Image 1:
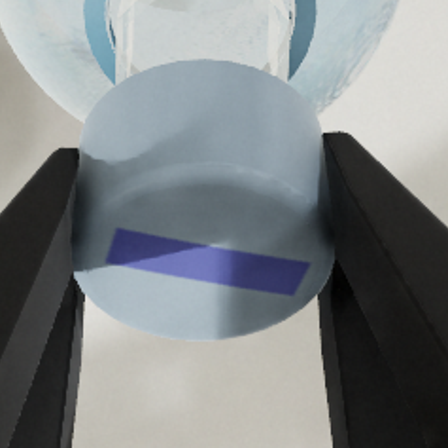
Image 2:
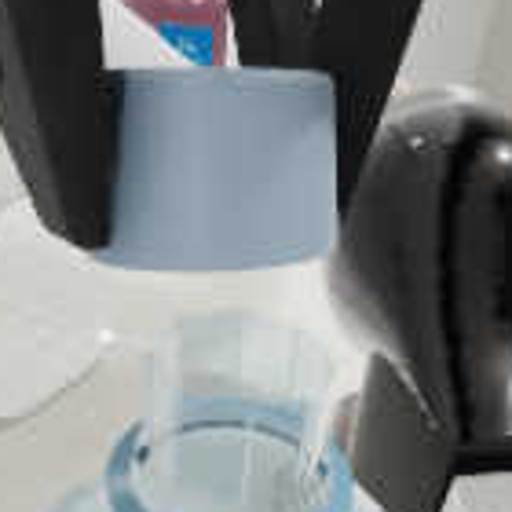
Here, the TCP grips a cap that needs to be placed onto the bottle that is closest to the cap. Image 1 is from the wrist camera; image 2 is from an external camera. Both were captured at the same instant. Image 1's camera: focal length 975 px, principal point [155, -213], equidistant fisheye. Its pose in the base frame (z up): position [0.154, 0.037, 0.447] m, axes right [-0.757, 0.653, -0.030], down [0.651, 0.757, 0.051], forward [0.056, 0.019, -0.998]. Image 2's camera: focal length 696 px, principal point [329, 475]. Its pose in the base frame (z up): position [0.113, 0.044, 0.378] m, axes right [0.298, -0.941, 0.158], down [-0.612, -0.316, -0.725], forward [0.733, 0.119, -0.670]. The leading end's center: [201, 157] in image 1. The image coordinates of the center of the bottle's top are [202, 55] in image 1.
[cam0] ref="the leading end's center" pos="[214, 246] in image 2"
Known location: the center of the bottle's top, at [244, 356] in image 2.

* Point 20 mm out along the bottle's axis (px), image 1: [205, 117]
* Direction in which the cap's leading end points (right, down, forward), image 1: [0.03, -0.35, 0.94]
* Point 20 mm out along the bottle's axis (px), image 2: [259, 183]
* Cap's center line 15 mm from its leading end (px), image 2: [202, 99]
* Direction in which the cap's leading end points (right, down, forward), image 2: [0.00, 0.88, 0.47]
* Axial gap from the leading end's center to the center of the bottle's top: 9 mm
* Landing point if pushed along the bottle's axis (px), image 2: [210, 314]
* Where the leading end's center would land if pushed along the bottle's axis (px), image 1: [200, 127]
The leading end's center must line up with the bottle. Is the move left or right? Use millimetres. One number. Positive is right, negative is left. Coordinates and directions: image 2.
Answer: +4
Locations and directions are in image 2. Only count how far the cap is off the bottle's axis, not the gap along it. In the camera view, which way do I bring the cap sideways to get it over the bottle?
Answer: To the right
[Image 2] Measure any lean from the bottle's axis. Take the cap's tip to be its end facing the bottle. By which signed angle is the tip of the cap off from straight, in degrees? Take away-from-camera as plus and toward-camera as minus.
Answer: -15°
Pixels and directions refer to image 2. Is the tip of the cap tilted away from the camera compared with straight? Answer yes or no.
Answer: no
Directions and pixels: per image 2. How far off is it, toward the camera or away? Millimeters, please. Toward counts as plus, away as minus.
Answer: -9 mm
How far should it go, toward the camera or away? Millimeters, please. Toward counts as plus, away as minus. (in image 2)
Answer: +9 mm
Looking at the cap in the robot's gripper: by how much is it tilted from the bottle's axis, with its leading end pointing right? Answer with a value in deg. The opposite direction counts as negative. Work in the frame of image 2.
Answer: +8
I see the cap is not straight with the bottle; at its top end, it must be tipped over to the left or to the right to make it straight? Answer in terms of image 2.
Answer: It must be tipped to the right.
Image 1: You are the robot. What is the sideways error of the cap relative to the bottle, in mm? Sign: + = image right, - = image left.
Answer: -1 mm
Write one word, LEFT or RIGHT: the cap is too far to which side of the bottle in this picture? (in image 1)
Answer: LEFT
